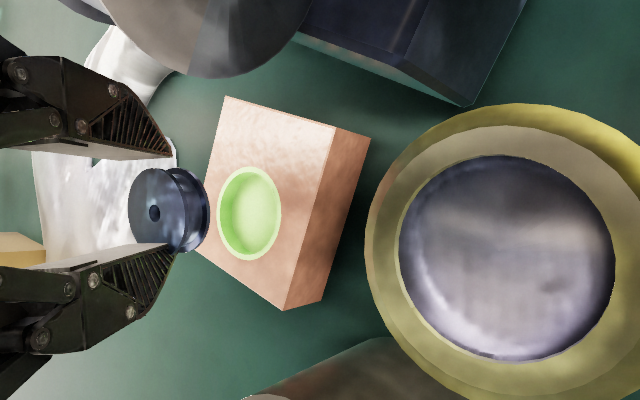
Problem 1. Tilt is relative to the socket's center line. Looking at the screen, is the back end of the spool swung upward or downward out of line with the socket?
downward
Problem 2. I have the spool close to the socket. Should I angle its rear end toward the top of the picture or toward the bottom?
Top
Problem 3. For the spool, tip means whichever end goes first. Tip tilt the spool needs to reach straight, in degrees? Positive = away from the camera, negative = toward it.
-5°
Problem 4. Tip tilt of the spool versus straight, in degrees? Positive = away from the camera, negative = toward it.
+5°
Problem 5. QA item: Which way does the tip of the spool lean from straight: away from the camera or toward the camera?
The tip leans 5° away from the camera.
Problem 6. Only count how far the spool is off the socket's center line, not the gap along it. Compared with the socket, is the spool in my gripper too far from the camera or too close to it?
It's too far from the camera.
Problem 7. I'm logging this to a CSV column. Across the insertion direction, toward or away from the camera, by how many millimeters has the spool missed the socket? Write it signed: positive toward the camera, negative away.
-12
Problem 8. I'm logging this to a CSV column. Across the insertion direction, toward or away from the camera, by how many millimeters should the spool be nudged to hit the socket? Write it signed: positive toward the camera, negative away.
12
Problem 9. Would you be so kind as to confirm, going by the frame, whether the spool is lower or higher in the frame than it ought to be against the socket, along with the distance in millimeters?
Higher, 1 mm
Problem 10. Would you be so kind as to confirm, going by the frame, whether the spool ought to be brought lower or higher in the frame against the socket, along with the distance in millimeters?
Lower, 1 mm
